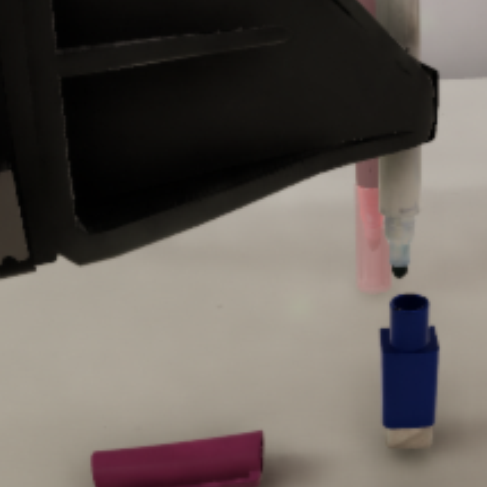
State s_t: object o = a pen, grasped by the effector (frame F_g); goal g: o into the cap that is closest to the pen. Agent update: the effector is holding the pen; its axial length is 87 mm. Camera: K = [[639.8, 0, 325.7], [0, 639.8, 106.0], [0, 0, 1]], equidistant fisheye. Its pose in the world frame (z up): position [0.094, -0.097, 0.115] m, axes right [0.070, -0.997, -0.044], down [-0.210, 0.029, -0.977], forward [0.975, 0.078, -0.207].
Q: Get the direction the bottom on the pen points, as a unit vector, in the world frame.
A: [-0.09, 0.01, -1.00]

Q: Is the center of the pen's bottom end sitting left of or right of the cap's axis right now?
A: Left

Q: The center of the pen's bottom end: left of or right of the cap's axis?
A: Left

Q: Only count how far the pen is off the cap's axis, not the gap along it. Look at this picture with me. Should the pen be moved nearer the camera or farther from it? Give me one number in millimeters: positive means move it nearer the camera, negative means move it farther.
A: +2 mm

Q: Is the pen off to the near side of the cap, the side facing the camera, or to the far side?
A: far

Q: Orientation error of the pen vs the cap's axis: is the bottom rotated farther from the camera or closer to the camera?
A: Closer

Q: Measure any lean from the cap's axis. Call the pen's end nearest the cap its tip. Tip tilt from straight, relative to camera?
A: 5.3° toward the camera.

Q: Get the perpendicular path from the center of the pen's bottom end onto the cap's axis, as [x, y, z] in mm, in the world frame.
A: [-2.4, -2.1, 0.0]

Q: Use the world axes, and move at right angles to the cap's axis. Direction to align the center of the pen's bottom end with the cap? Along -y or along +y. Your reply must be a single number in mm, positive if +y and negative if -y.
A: -2

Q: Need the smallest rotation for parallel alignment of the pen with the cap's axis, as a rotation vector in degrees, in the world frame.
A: [-1, -5, 0]

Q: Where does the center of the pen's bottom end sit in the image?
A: (399, 277)

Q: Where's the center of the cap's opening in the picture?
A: (409, 302)

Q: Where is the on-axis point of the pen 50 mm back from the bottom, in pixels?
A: (398, 53)

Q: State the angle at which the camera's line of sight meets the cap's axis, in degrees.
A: 60.3°

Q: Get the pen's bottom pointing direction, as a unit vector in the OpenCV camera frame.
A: [0.03, 0.99, 0.12]

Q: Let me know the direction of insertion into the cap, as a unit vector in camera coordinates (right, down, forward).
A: [0.04, 0.98, 0.21]

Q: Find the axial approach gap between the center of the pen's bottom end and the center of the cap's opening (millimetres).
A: 5 mm

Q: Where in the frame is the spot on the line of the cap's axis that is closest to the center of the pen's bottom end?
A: (409, 282)

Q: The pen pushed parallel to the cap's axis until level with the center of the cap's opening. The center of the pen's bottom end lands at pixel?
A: (399, 297)

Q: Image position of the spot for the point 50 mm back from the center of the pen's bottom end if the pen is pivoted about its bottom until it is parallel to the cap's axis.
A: (396, 55)
